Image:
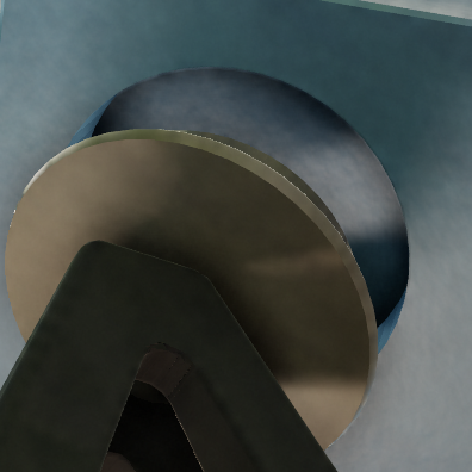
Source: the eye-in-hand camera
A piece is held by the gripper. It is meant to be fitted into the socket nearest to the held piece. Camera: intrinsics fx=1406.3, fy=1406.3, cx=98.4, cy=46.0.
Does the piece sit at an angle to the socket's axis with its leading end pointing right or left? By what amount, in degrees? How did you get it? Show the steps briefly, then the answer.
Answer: Leading end at x=211, y=266
10 mm back along its center line: x=179, y=312
If it were straight, that would be at x=189, y=299
The difference has a component of 10.5 px left
At about 8.76 px/mm, that's 10.5 / 8.76 = 1.2 mm
Its back end leans asin(1.2 / 10) = 7° that way, so its leading end points right
Final answer: right, 7°
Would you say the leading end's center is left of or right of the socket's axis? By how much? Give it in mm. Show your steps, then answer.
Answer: Leading end at x=211, y=266, socket at x=220, y=246
Gap along the axis ≈ 6.9 mm
Pushed straight in, it lands at x=224, y=245
Its miss has a component of 3.9 px right
Scale that way ≈ 8.04 px/mm
Offset = 3.9 / 8.04 = 0.5 mm
Final answer: right, 0.5 mm
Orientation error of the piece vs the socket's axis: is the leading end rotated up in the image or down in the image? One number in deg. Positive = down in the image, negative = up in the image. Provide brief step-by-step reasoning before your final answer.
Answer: Leading end at x=211, y=266
10 mm back along its center line: x=179, y=312
If it were straight, that would be at x=189, y=299
The difference has a component of 15.4 px down in the image
At about 8.33 px/mm, that's 15.4 / 8.33 = 1.8 mm
Its back end leans asin(1.8 / 10) = 10° that way, so its leading end points up in the image
Final answer: -10
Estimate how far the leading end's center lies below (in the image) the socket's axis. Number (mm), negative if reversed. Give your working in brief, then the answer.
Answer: Leading end at x=211, y=266, socket at x=220, y=246
Gap along the axis ≈ 6.9 mm
Pushed straight in, it lands at x=224, y=245
Its miss has a component of 1.5 px up in the image
Scale that way ≈ 7.68 px/mm
Offset = 1.5 / 7.68 = 0.2 mm
Final answer: -0.2
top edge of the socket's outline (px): x=224, y=67
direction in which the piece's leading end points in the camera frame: [0.42, -0.39, 0.82]
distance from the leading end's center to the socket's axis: 0.5 mm
